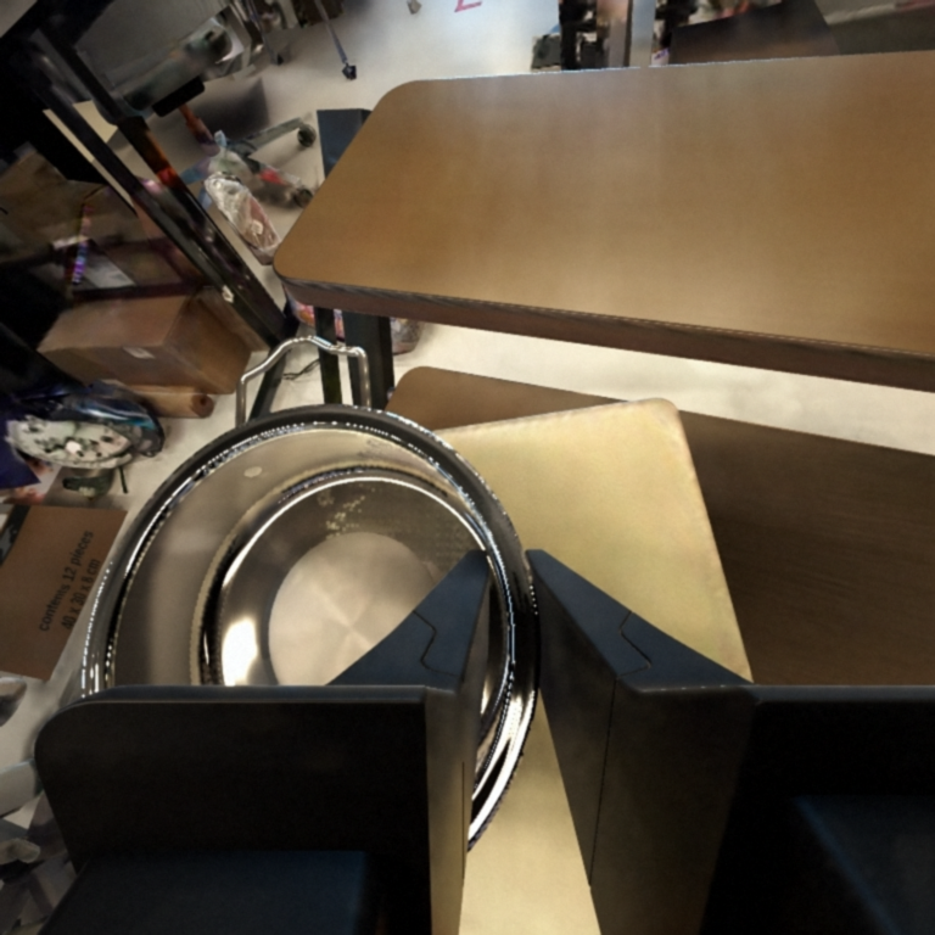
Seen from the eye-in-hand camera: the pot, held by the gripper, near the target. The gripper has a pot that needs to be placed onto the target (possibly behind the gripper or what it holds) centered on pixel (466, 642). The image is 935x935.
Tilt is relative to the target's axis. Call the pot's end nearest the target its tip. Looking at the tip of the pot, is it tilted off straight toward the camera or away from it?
Away

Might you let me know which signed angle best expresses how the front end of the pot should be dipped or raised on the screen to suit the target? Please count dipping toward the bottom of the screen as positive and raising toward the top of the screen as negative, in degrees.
+9.2°

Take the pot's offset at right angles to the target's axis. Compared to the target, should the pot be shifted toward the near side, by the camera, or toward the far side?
Toward the near side, 24 mm.

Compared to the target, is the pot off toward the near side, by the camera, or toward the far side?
Toward the far side, 24 mm.

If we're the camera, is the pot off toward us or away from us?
away from us
